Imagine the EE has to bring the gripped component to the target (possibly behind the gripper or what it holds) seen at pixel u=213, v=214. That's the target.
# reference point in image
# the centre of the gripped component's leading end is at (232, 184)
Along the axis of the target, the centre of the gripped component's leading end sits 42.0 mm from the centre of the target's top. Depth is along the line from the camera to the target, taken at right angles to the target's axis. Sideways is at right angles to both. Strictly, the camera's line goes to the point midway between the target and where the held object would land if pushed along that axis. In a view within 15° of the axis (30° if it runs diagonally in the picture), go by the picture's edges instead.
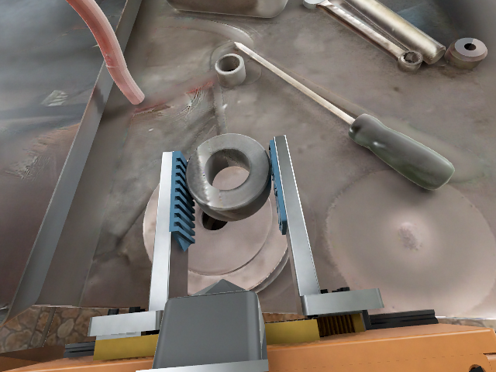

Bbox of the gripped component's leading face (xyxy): [194, 151, 271, 221]
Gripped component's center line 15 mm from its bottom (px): (227, 171)

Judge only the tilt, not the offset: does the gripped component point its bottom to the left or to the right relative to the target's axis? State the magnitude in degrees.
Left, 1 degree
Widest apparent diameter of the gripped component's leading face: 78 px
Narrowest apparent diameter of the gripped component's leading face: 69 px
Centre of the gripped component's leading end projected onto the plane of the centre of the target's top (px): (243, 210)
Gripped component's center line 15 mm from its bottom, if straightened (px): (227, 171)
